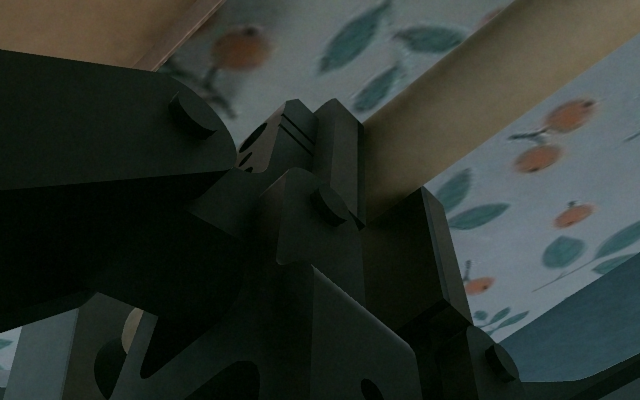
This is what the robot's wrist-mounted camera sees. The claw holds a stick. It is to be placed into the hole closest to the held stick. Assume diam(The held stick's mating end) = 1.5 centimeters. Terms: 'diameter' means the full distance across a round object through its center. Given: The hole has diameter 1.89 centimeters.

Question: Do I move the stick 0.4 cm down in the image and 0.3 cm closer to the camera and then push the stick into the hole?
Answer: Yes. It's already straight, so go ahead.
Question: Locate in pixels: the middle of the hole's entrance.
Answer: [131, 374]
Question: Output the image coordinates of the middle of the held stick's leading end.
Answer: [140, 343]
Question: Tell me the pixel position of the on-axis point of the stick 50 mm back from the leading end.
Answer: [285, 232]
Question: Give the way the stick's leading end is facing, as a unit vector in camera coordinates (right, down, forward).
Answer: [-0.70, 0.54, 0.47]
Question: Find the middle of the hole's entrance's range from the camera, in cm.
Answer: 16.2 cm
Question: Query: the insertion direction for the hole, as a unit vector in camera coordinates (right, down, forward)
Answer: [-0.69, 0.55, 0.47]
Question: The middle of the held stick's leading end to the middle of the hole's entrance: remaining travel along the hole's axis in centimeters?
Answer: 0.5 cm
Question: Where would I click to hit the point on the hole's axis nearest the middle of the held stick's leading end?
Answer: [143, 365]
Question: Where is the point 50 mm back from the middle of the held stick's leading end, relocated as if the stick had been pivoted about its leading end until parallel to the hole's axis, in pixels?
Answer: [283, 230]
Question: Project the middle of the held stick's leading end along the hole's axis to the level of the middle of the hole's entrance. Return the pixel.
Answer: [128, 352]
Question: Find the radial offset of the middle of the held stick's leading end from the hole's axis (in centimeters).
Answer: 0.5 cm
